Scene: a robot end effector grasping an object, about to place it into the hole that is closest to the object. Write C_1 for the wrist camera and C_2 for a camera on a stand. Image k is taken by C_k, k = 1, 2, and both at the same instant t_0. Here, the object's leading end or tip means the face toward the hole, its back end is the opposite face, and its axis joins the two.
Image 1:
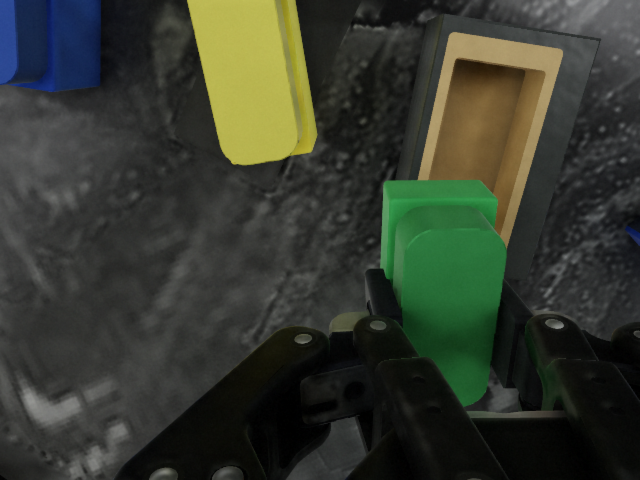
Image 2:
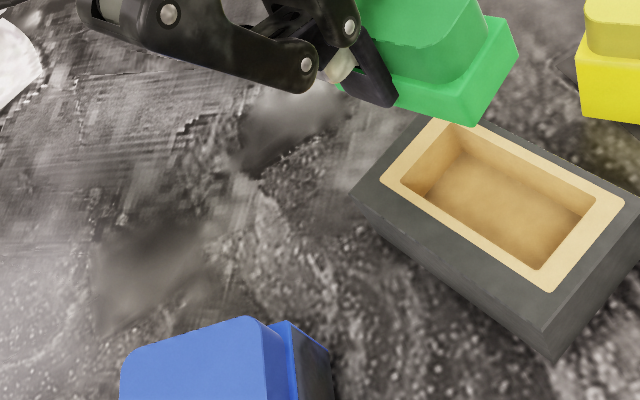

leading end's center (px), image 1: (425, 268)
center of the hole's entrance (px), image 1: (478, 154)
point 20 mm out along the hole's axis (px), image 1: (492, 164)
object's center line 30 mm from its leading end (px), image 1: (444, 315)
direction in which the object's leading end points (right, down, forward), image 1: [0.01, -0.40, 0.92]
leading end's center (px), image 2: (421, 73)
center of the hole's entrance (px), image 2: (490, 189)
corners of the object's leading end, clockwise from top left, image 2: (378, 27), (520, 54), (474, 129), (336, 89)
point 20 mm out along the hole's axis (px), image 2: (479, 160)
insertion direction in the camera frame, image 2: [0.40, 0.47, 0.78]
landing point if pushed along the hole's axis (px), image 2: (440, 116)
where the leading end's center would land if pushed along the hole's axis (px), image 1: (415, 241)

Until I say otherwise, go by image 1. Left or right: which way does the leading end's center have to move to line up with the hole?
right

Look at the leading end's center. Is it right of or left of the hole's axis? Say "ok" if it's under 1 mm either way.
left

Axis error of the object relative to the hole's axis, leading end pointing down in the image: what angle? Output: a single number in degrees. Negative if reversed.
-4.3

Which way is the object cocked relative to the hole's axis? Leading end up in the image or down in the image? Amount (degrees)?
up, 4.3 degrees

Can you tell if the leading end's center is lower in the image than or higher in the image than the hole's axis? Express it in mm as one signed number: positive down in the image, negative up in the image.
34.4

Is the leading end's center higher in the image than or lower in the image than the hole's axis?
lower

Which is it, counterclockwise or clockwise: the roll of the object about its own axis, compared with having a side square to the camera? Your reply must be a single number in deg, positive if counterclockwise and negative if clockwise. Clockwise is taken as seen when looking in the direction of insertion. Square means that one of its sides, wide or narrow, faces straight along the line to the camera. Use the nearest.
-22.7

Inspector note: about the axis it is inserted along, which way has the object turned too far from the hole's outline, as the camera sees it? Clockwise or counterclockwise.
counterclockwise

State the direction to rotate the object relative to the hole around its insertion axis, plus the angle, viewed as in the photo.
clockwise, 9.1°

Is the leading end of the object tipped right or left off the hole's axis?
left
